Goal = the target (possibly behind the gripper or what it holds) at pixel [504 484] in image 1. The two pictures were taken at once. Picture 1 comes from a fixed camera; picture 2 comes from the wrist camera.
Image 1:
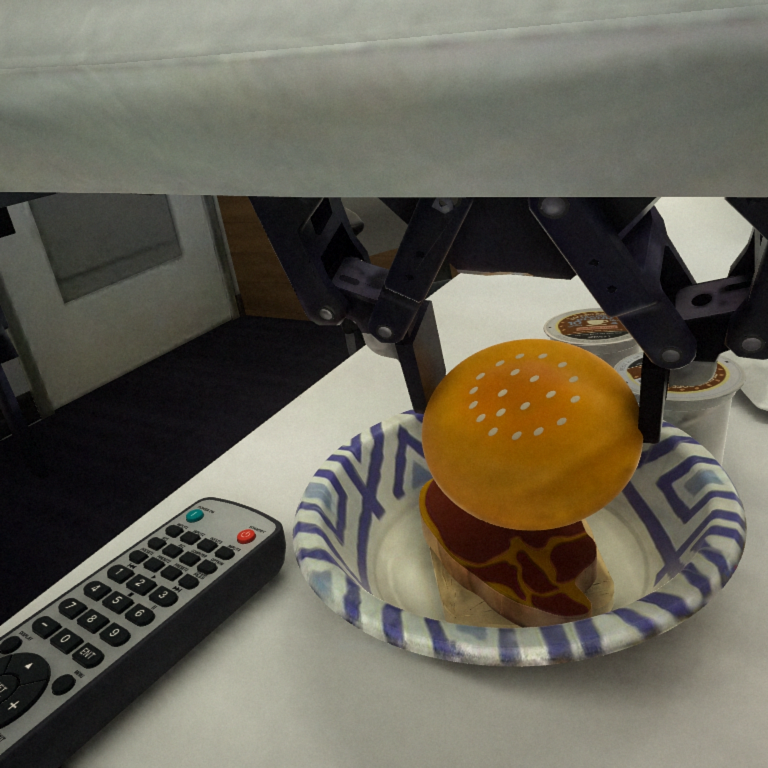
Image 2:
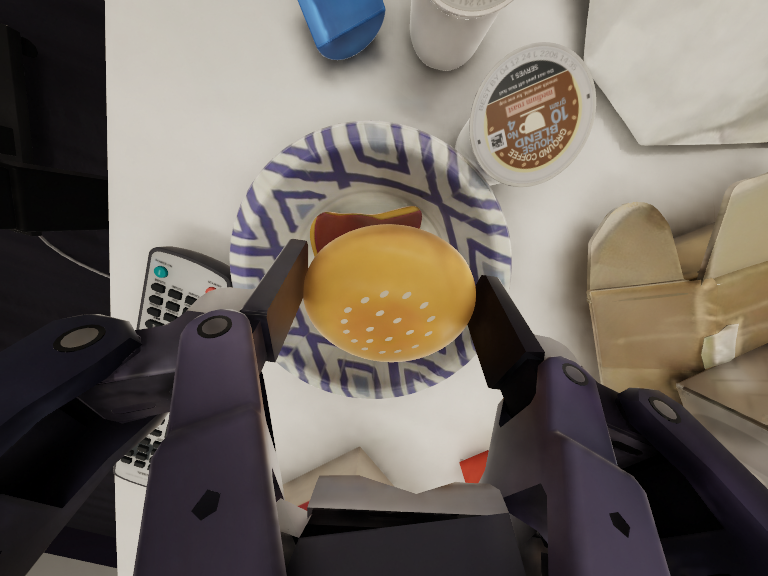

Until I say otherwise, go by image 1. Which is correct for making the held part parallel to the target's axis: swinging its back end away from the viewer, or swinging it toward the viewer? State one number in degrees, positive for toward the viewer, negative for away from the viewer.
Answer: -25
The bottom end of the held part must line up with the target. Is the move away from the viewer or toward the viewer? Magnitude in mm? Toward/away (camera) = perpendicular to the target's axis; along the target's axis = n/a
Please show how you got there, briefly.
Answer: Image 1: leading end at [528, 434], target at [504, 484]
Image 2: leading end at [388, 298], target at [370, 285]
Let g be the gap along the axis, d the offset away from image 1's camera, and s the offset to the right in image 1
s ≈ 9.3 mm
In image 1 it looks 15.9 mm out along the axis: 0.83 g + 0.56 d - 0.01 s = 15.9
In image 2 it looks 3.7 mm out along the axis: 0.28 g - 0.92 d - 0.29 s = 3.7
Solving: g = 19.9 mm, d = -0.9 mm
Answer: Away, 0.9 mm
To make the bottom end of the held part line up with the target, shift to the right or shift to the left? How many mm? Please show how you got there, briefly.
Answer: Leading end at [528, 434], target at [504, 484]
Gap along the axis ≈ 20.0 mm
Pushed straight in, it lands at [531, 484]
Its miss has a component of 27.2 px to the right
Scale that way ≈ 2.93 px/mm
Offset = 27.2 / 2.93 = 9.3 mm
Answer: Left, 9.3 mm
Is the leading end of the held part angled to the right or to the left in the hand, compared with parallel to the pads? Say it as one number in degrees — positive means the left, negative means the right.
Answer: 0
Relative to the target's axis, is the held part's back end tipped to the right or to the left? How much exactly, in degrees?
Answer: Left, 3°
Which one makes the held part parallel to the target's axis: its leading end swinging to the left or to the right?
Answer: Left
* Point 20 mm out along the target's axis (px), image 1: [500, 434]
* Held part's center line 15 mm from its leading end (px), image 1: [525, 407]
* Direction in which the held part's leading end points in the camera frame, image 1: [0.23, 0.62, 0.75]
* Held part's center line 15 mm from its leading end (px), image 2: [388, 325]
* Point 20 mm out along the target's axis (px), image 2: [367, 297]
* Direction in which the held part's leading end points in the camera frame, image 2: [0.02, -0.67, 0.75]
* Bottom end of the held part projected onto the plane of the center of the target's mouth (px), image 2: [388, 285]
